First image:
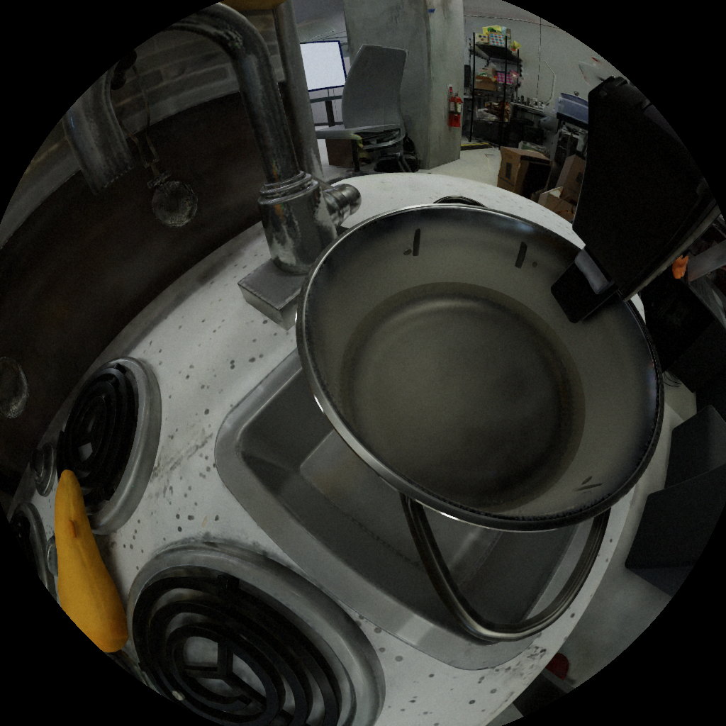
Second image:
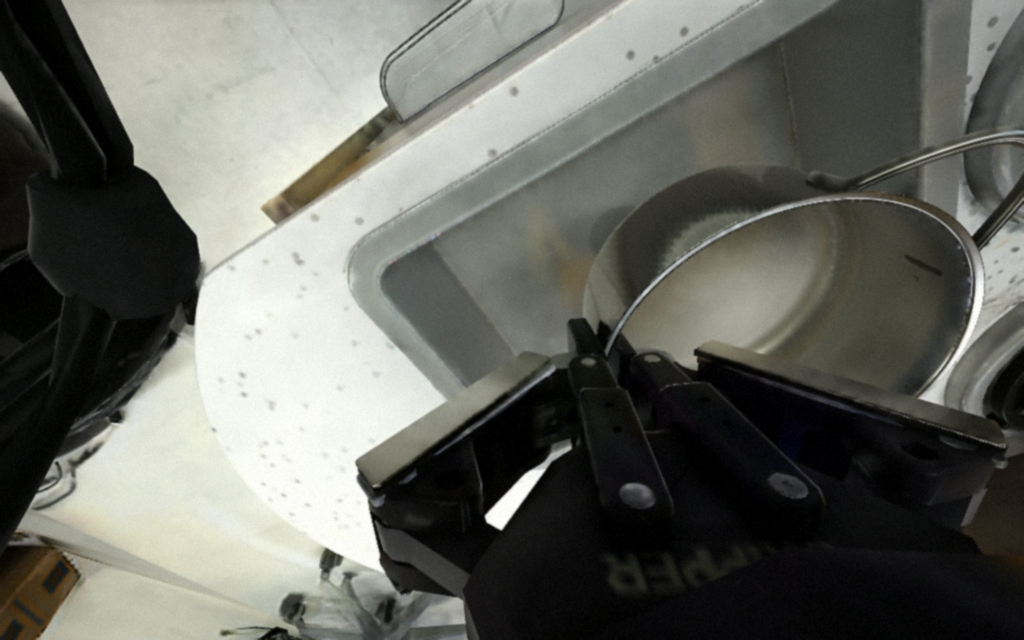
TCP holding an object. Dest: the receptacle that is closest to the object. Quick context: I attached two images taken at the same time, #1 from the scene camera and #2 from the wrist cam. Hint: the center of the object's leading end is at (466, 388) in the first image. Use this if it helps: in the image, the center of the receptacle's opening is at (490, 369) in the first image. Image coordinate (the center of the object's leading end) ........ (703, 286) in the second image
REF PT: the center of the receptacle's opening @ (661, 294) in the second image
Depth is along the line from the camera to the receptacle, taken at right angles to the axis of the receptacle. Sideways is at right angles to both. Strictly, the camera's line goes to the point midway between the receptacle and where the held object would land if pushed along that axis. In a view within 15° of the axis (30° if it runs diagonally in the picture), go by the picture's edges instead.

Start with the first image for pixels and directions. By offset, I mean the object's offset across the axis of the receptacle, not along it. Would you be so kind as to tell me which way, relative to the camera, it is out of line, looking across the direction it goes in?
Toward the camera
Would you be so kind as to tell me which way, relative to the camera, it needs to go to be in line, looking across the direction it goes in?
Away from the camera
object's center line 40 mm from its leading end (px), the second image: (745, 337)
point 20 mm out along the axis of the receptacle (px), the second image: (676, 317)
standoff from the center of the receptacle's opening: 1.5 mm
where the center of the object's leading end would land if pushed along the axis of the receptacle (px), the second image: (701, 285)
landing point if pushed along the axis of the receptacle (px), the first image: (466, 390)
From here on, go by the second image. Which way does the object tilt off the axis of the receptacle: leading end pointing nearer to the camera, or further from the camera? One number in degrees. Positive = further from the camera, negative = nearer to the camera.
1
